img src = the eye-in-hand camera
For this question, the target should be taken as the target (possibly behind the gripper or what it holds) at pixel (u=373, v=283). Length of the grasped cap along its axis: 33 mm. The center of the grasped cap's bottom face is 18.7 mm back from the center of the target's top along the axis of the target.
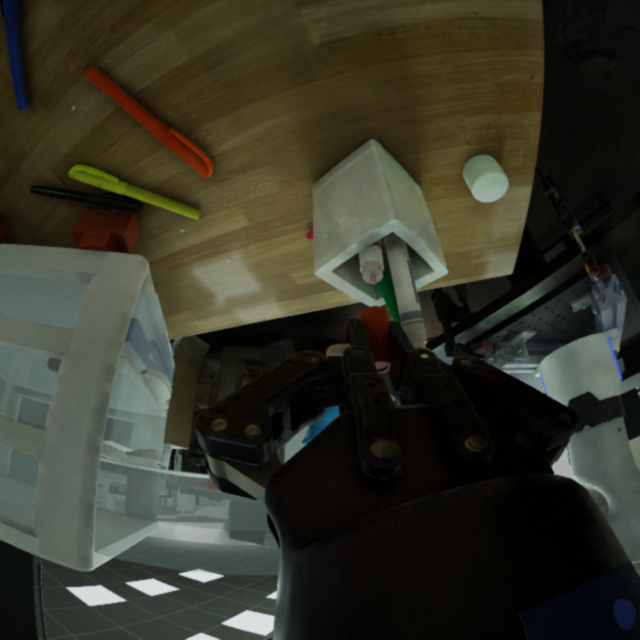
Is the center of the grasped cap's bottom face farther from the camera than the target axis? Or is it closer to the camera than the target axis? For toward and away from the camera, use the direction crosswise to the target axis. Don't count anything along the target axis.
farther
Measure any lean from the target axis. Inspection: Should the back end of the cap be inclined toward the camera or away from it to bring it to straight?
The back end should be inclined 7.3° away from the camera.
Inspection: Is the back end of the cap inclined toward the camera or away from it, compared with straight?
The back end is inclined 7.3° toward the camera.
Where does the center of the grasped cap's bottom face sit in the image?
(373, 314)
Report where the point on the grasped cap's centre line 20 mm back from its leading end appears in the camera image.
(376, 345)
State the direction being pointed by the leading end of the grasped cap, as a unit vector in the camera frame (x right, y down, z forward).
[0.02, -0.80, 0.60]
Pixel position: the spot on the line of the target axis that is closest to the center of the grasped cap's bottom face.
(377, 311)
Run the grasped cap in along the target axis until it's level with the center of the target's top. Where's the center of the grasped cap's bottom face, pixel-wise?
(370, 287)
